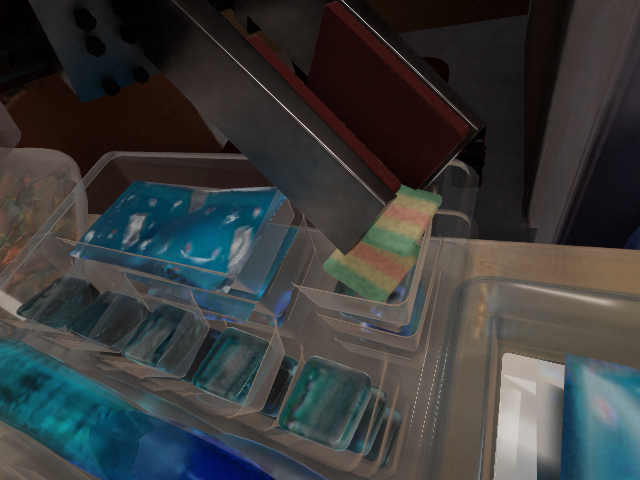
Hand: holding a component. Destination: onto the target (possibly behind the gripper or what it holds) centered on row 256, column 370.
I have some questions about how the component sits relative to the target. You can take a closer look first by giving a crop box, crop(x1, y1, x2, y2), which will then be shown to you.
crop(230, 70, 510, 350)
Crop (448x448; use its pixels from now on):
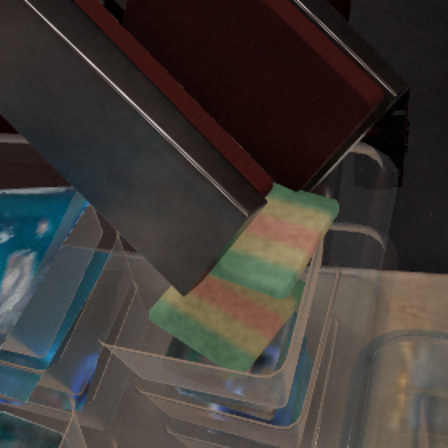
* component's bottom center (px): (247,234)
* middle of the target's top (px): (224,298)
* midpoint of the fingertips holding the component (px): (285,192)
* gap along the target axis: 16.1 mm
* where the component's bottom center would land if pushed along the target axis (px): (261,290)
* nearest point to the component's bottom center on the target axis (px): (205,244)
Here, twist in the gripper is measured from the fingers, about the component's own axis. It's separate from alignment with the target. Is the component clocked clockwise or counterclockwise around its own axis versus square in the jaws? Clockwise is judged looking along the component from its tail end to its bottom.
counterclockwise
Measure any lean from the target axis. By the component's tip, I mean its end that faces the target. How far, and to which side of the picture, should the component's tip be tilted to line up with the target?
10° to the right
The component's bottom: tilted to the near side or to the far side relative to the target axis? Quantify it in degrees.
near side, 6 degrees
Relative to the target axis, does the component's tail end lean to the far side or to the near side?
far side
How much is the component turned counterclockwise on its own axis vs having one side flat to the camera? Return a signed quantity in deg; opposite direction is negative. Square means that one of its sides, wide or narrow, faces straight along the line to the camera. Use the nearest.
-27
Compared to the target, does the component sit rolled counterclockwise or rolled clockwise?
counterclockwise
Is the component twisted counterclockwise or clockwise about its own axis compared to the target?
counterclockwise
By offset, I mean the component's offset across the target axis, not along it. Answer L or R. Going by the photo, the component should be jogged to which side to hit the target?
L
